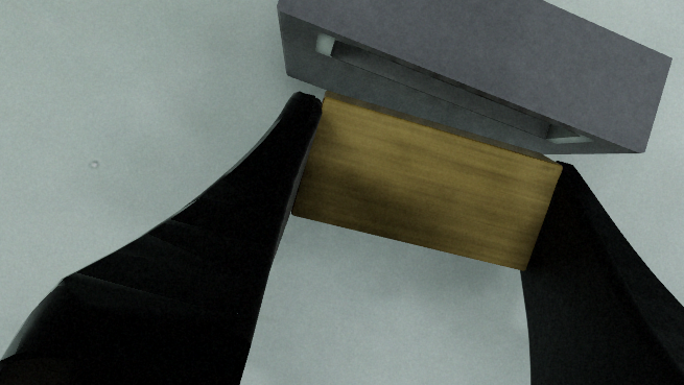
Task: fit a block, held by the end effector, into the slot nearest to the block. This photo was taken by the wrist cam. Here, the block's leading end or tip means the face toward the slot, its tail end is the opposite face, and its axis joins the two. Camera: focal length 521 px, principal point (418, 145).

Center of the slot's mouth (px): (453, 95)
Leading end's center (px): (444, 127)
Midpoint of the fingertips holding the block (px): (430, 155)
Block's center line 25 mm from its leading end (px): (412, 224)
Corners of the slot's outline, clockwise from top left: (334, 39), (582, 136), (545, 139), (329, 55)
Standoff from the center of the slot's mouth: 8.5 mm
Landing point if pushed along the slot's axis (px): (455, 94)
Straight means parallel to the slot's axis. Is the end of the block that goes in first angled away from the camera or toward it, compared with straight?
toward
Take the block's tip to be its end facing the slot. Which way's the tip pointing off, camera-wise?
Toward the camera.
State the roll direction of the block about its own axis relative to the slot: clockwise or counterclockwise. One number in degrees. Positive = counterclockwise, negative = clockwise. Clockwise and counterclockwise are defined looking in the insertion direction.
0
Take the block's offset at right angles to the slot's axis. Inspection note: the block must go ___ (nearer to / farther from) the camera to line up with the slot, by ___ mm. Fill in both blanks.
Farther from, 1.9 mm
